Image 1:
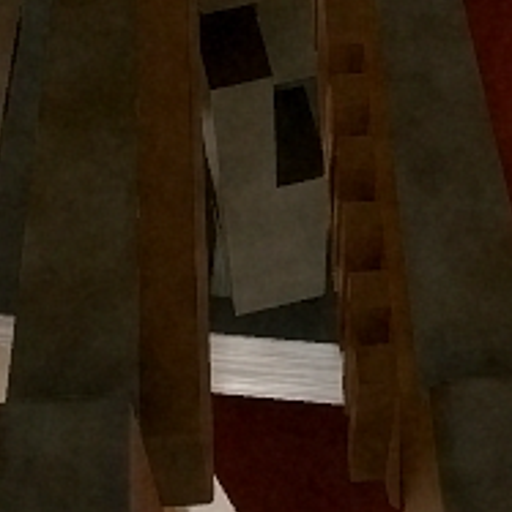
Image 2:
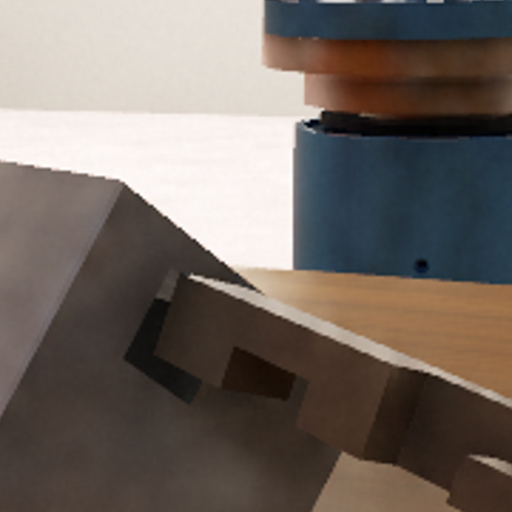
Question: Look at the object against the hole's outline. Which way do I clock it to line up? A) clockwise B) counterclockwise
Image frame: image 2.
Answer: A
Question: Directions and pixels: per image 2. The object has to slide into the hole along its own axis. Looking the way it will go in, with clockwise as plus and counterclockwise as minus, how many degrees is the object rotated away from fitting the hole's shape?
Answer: -19°
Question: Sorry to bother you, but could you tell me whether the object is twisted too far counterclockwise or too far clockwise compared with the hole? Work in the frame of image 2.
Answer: Counterclockwise
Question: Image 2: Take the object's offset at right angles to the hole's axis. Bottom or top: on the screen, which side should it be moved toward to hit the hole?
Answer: bottom
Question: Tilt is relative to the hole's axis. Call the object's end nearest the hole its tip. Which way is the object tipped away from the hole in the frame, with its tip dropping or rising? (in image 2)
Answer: rising
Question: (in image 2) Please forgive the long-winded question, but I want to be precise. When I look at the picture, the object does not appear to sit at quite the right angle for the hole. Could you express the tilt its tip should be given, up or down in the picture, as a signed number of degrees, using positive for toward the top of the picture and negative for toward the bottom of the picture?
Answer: -7°
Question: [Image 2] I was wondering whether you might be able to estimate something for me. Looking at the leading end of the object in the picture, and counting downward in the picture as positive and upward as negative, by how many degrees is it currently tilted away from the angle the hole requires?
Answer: -7°
